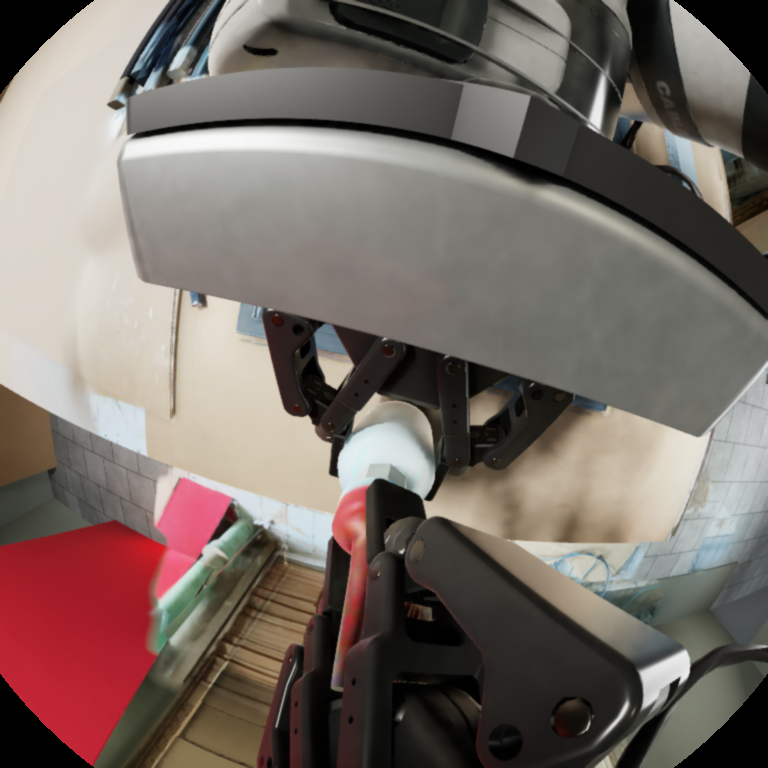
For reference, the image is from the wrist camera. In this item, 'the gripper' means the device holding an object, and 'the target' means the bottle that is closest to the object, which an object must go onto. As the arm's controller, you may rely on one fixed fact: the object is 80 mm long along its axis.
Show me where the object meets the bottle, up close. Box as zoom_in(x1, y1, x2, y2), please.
zoom_in(250, 410, 540, 700)
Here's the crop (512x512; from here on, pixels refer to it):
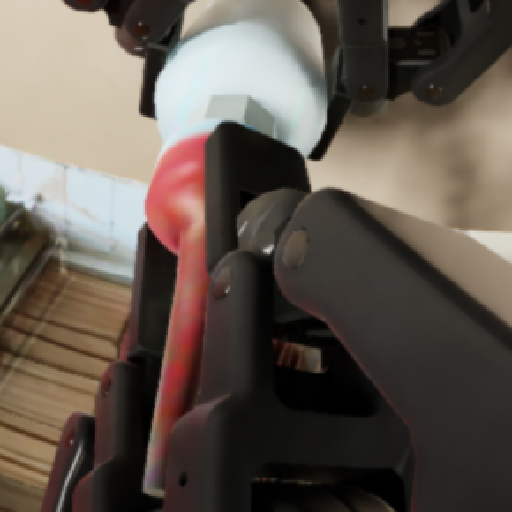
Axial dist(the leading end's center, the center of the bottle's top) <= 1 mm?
No
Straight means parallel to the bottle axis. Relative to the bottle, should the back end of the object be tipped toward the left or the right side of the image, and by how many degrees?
Toward the left side, 2.0 degrees
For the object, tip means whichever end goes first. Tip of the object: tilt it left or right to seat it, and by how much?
Right by 2.0°
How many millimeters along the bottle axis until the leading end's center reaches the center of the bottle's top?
9 mm
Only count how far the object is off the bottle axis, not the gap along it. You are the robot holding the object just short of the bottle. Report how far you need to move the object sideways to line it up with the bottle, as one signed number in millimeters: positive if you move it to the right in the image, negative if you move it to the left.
+1 mm
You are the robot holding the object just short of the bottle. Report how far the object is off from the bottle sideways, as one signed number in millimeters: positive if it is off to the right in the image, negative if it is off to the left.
-1 mm
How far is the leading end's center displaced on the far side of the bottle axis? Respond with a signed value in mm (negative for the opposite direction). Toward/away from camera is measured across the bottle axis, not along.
-2
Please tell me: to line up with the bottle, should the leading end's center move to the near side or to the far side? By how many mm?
Far side, 2 mm
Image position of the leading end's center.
[220, 171]
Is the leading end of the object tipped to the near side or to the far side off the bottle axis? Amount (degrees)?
Near side, 8.0 deg
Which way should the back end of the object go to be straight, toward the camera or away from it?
Toward the camera, by 8.0°.
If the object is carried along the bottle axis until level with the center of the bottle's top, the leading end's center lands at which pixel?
[224, 153]
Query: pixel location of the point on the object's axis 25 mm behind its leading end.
[207, 244]
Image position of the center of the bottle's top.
[226, 161]
